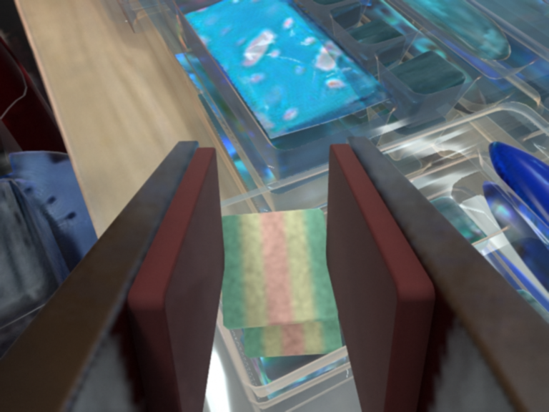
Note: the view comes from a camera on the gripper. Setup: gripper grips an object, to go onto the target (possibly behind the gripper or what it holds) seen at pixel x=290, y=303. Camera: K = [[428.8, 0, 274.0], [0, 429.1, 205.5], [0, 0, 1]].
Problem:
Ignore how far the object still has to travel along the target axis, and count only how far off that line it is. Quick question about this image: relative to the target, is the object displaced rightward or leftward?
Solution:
It's displaced leftward.
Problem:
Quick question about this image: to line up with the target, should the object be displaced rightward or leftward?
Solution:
It should be displaced rightward.
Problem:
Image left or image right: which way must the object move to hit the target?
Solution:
Image right
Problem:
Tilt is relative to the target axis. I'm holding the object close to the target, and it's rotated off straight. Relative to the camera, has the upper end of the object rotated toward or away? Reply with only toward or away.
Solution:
toward
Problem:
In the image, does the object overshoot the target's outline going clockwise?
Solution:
No.
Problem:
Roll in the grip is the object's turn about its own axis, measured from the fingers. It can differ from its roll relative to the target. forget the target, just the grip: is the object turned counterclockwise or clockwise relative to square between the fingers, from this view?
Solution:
counterclockwise
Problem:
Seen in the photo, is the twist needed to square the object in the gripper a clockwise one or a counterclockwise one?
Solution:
It's a clockwise twist.
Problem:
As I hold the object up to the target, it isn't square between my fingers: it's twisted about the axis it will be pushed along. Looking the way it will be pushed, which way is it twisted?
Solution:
Counterclockwise
